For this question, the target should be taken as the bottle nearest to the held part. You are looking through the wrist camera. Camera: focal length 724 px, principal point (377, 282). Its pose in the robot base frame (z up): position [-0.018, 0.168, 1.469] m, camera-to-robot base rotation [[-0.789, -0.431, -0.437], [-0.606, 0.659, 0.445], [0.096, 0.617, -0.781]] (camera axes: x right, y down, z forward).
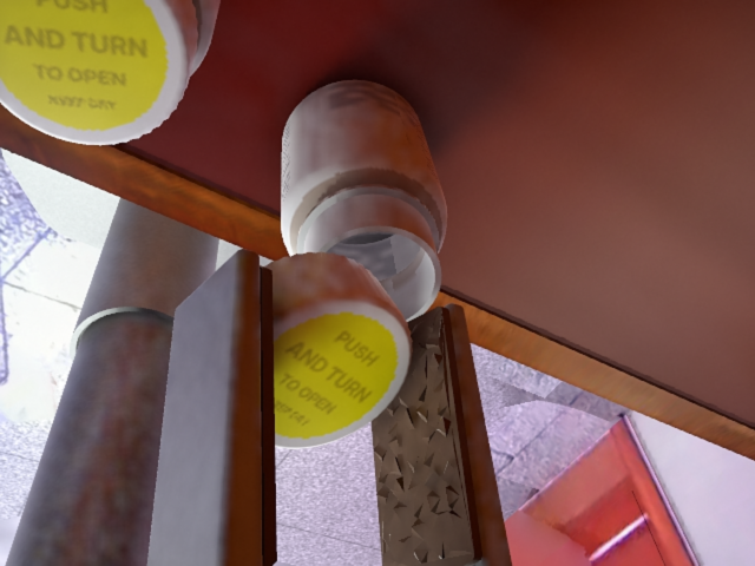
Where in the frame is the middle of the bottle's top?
(373, 283)
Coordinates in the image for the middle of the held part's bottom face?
(300, 331)
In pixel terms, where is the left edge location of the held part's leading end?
(209, 358)
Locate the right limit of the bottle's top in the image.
(442, 277)
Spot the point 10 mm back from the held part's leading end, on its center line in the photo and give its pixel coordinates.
(316, 362)
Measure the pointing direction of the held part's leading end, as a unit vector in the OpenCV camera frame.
[-0.38, -0.53, 0.75]
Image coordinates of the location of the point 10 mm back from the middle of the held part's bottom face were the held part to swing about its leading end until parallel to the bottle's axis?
(301, 366)
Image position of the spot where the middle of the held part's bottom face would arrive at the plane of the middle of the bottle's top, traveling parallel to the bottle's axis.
(299, 277)
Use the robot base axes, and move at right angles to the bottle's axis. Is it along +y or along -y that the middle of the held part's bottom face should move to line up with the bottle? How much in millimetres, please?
7.8 mm -y
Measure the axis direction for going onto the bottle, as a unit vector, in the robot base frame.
[0.00, 0.00, -1.00]
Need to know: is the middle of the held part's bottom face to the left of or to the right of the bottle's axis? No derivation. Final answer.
left
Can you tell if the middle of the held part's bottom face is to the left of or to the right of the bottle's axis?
left
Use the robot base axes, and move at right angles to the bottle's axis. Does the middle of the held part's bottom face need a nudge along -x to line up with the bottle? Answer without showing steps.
yes
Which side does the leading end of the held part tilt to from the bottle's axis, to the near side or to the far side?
far side
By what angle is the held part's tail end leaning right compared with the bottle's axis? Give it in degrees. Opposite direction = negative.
17
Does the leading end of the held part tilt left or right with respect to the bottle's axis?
left
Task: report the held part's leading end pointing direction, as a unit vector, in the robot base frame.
[0.20, 0.22, -0.96]
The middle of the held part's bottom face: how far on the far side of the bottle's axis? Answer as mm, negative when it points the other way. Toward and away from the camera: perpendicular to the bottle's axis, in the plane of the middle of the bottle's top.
-3.4
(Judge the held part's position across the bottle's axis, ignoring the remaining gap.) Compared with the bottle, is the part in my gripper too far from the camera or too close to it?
It's too close to the camera.
